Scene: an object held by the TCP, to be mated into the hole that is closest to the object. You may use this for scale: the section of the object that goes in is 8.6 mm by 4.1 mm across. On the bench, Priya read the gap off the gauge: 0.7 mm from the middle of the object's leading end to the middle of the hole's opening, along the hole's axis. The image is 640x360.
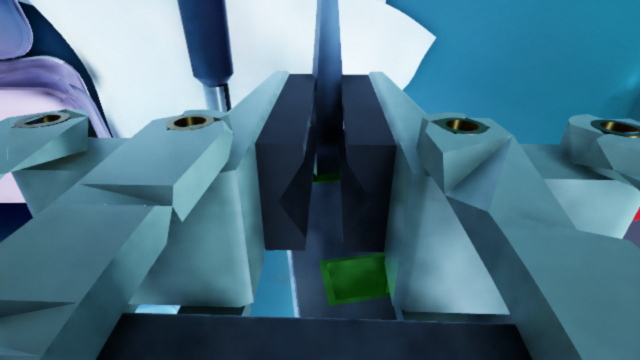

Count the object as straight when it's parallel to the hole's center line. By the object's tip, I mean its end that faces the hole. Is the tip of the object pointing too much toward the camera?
Yes

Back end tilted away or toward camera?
away

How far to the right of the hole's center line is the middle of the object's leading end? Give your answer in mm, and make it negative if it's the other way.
-0.5

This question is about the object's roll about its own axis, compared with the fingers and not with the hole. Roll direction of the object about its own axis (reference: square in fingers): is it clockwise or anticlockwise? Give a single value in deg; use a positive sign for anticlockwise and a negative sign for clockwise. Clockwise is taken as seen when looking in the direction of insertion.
+26

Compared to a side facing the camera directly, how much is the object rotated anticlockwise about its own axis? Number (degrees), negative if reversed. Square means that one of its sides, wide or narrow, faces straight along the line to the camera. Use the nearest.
+26

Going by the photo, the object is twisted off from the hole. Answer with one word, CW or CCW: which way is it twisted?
CCW

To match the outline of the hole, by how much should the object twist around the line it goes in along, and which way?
Clockwise, 15°.
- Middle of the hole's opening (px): (327, 172)
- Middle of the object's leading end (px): (326, 170)
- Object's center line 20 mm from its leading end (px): (326, 108)
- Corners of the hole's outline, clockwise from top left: (303, 166), (346, 162), (354, 178), (307, 182)
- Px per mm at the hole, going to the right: 3.2
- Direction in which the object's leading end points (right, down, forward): [0.00, 0.89, 0.46]
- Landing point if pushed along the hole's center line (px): (326, 172)
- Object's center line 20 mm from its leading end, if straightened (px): (326, 110)
